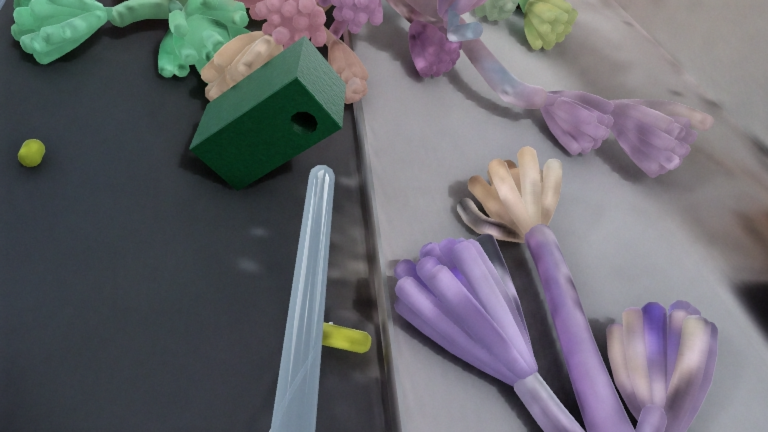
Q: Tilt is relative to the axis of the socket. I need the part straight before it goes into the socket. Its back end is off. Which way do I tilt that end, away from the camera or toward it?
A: Away from the camera.

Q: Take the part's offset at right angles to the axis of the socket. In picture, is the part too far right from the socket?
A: Yes

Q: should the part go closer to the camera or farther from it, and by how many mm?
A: closer to the camera, 1 mm

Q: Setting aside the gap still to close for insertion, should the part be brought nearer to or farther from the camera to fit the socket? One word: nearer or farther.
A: nearer

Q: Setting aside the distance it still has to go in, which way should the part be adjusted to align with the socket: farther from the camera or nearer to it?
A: Nearer
